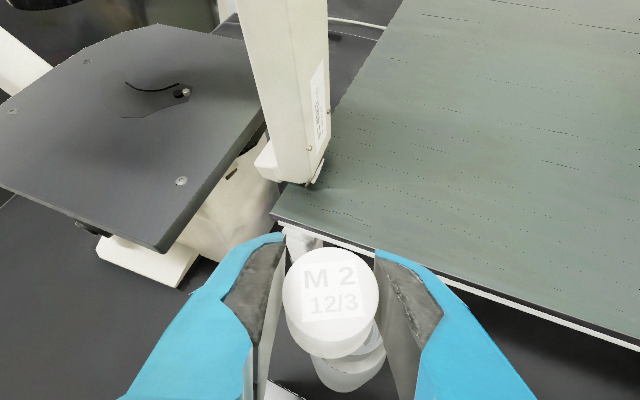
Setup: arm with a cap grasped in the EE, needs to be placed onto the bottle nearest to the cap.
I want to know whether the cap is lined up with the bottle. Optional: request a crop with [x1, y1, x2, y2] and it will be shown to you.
[220, 210, 410, 400]
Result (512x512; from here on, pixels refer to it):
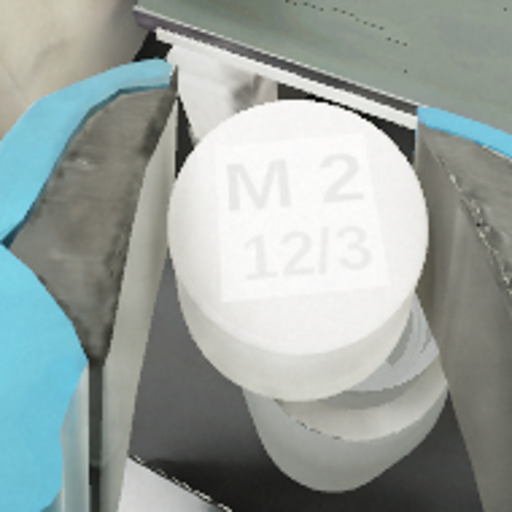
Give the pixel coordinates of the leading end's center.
x=295, y=271
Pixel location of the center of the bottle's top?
x=358, y=283
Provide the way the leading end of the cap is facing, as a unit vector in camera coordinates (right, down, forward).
[0.01, 0.62, 0.78]
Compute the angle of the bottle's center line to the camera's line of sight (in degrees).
14 degrees
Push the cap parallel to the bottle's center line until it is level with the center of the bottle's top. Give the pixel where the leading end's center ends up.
x=295, y=277
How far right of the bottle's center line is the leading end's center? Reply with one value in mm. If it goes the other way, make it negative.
-11.5
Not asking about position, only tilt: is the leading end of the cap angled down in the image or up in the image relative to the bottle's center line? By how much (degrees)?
down, 3 degrees
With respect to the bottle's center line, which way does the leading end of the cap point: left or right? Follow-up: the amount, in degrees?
left, 1 degree
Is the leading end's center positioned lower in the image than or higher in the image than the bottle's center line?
higher
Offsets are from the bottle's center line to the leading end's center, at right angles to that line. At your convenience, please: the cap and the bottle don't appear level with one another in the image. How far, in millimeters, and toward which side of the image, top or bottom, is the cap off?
Toward the top, 1.1 mm
